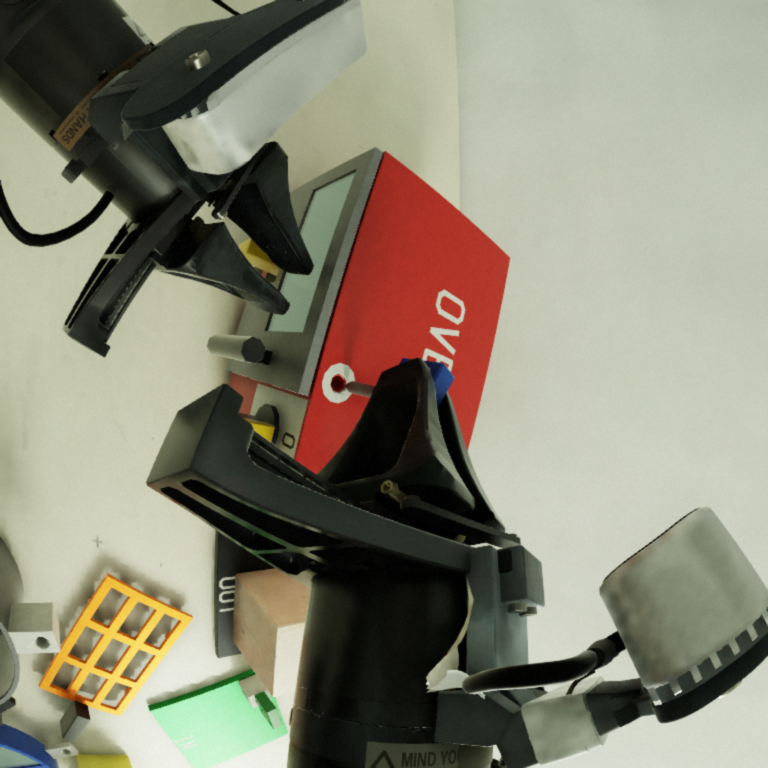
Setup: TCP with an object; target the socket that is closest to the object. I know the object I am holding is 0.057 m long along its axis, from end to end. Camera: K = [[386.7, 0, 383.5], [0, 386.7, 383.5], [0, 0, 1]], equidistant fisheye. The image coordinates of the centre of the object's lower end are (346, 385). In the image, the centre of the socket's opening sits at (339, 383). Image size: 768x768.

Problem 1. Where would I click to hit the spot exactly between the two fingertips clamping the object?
(415, 379)
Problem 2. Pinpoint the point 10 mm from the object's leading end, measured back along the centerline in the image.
(358, 388)
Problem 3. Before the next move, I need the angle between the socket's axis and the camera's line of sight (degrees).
36
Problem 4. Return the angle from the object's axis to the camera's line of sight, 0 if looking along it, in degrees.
37
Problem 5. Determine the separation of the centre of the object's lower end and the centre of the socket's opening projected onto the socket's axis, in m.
0.0018
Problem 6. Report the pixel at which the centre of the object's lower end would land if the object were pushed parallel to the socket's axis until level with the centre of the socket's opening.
(344, 385)
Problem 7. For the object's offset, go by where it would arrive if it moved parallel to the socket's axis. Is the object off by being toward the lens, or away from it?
Away from the lens, 3.6 mm.
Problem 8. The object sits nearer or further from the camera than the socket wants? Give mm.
Further, 3.6 mm.
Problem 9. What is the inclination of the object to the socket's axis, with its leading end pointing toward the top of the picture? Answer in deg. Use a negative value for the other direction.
0
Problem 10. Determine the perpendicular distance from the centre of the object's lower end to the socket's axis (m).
0.0036
